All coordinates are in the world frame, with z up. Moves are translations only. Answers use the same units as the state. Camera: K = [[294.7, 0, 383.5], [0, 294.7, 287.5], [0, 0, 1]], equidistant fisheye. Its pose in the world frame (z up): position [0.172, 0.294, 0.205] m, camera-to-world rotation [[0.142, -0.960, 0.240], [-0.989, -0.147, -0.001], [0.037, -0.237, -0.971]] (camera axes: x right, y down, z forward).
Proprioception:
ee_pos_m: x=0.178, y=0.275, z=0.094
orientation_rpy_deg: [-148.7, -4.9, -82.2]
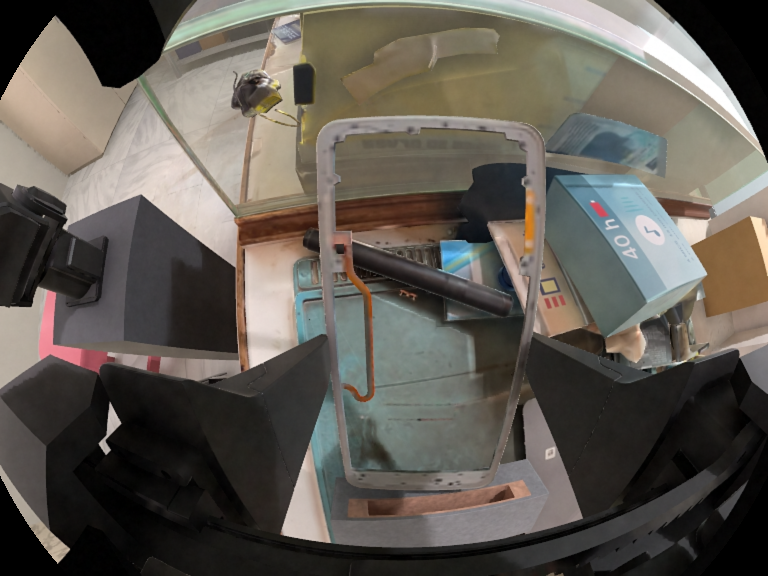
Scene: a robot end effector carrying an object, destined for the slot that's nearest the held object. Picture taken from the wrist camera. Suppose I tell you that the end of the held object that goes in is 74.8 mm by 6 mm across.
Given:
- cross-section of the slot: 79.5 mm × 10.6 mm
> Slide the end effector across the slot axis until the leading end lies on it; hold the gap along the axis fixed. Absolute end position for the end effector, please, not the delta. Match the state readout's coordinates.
x=0.178, y=0.263, z=0.099
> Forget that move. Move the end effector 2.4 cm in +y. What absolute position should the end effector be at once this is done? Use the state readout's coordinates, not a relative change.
x=0.178, y=0.299, z=0.094
